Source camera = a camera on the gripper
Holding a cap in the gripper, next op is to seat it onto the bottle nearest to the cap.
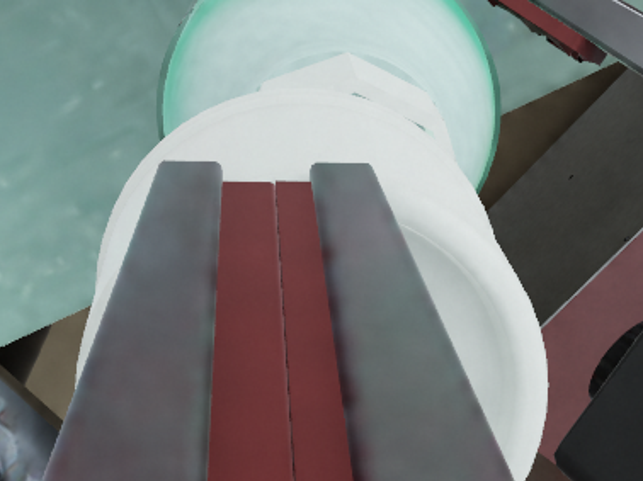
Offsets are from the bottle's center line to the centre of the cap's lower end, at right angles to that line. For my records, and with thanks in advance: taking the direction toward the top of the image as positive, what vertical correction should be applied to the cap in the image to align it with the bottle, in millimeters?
-1.9 mm
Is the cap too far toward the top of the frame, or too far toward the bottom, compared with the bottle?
Too far toward the top
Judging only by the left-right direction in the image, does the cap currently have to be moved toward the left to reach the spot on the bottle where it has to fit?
No
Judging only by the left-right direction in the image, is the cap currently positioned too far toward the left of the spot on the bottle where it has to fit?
Yes
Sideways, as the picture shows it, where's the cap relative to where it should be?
Too far left
